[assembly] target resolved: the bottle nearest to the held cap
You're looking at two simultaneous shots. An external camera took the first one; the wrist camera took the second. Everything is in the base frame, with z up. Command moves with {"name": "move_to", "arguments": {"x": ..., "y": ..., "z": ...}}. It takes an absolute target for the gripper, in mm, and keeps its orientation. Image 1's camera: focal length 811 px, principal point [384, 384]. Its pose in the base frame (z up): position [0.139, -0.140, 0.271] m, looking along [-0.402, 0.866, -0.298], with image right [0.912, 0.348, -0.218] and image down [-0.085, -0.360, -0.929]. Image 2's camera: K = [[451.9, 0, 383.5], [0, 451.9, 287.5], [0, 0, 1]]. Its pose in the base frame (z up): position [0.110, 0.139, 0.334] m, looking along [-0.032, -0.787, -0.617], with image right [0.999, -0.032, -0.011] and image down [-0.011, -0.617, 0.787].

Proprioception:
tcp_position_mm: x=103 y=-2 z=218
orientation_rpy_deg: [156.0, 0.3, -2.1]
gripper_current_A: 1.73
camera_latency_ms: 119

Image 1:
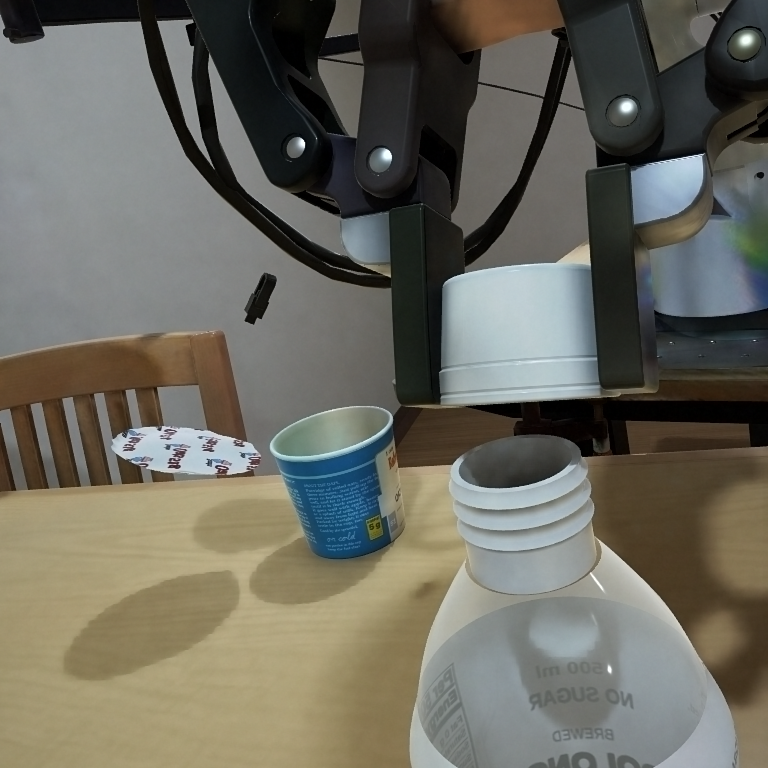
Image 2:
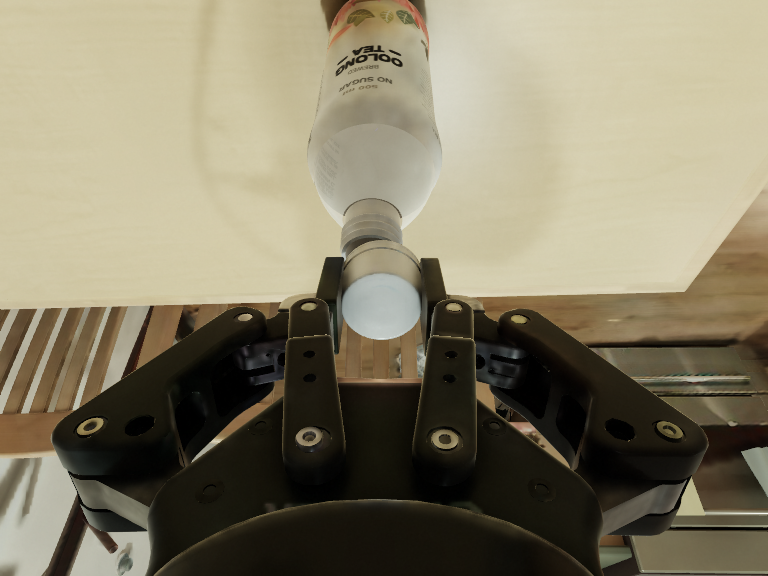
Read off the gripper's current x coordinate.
103 mm

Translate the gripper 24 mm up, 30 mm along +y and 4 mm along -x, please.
{"name": "move_to", "arguments": {"x": 99, "y": 28, "z": 242}}
